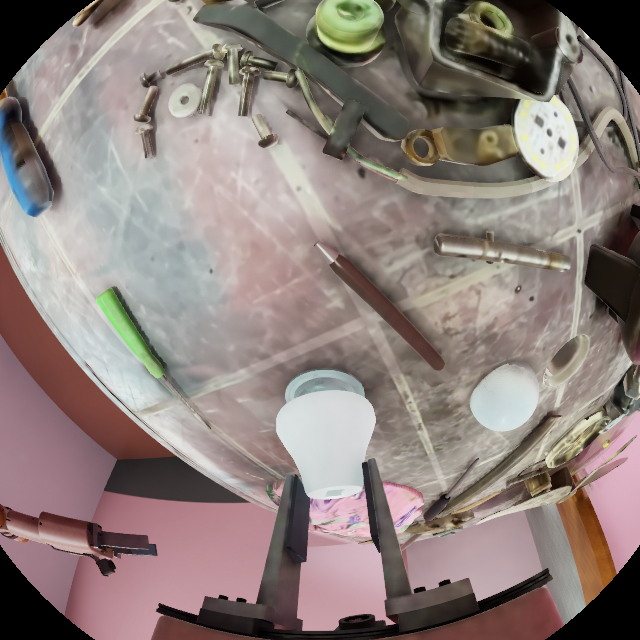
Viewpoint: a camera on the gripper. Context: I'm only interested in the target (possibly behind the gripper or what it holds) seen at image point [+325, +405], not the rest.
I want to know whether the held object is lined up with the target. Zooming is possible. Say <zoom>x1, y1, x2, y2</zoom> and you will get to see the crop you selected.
<zoom>210, 310, 390, 490</zoom>
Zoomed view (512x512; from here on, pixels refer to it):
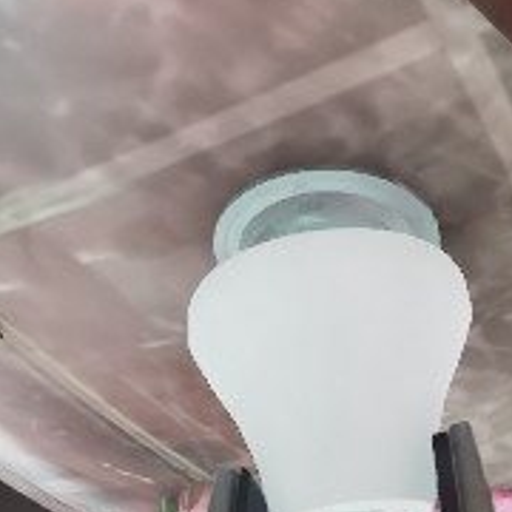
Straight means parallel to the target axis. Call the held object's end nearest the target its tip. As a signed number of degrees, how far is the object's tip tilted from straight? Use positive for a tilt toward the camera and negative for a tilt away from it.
+7.1°
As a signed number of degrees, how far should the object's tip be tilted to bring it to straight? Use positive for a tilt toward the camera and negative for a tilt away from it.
-7.1°
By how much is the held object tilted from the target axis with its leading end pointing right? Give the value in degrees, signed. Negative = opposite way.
-5.8
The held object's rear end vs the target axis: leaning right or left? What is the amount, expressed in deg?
5.8 degrees right
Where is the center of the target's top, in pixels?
(327, 270)
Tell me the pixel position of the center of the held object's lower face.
(327, 306)
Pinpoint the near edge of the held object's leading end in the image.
(328, 227)
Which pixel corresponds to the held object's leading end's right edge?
(461, 290)
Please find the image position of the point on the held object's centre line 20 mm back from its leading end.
(338, 391)
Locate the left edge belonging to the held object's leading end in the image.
(190, 316)
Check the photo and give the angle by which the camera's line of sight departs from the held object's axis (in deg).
60.3
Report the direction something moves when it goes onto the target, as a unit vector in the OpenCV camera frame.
[0.01, -0.53, 0.85]
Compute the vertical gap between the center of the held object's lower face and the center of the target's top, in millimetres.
9.9
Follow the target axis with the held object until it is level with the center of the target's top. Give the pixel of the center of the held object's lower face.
(327, 270)
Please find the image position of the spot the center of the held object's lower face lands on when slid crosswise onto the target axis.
(327, 306)
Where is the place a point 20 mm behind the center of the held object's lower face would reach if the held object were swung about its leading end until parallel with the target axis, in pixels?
(328, 386)
